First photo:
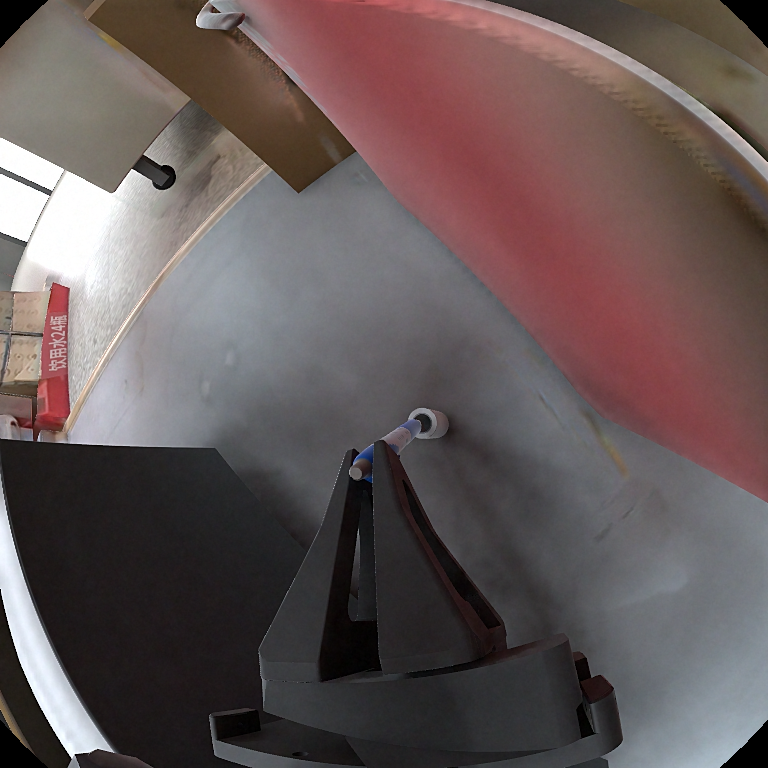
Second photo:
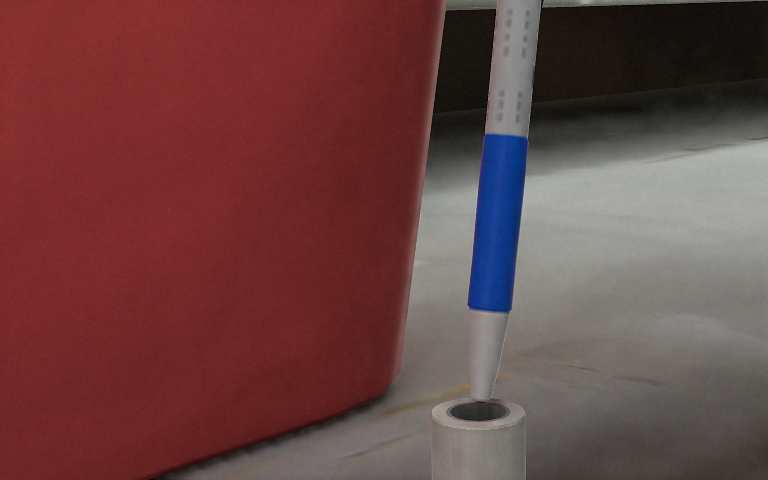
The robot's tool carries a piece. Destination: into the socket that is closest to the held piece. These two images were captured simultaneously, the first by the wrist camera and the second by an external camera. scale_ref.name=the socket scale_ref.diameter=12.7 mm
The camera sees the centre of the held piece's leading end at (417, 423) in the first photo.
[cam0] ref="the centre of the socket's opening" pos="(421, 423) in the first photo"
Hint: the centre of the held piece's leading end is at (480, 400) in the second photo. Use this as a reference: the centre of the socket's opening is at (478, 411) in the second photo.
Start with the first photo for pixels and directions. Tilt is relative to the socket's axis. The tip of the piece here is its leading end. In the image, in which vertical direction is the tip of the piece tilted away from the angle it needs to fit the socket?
Up

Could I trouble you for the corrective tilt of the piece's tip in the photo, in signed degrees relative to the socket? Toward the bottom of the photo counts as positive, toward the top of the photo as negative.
+7°
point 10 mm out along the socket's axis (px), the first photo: (417, 422)

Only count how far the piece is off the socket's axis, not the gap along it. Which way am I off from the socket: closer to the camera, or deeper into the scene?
Deeper into the scene.

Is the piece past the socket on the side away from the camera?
Yes

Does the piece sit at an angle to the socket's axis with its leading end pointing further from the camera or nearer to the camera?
further

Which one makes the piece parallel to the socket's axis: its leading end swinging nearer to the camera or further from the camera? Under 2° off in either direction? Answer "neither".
nearer

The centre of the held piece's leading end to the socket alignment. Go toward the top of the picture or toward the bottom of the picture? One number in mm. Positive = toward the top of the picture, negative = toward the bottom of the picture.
0.4

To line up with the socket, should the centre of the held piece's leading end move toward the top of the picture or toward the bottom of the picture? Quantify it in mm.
up, 0.4 mm
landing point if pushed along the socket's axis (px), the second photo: (480, 414)
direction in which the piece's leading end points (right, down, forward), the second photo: [-0.10, 1.00, 0.01]
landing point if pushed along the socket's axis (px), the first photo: (419, 423)
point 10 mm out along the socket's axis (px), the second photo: (477, 369)
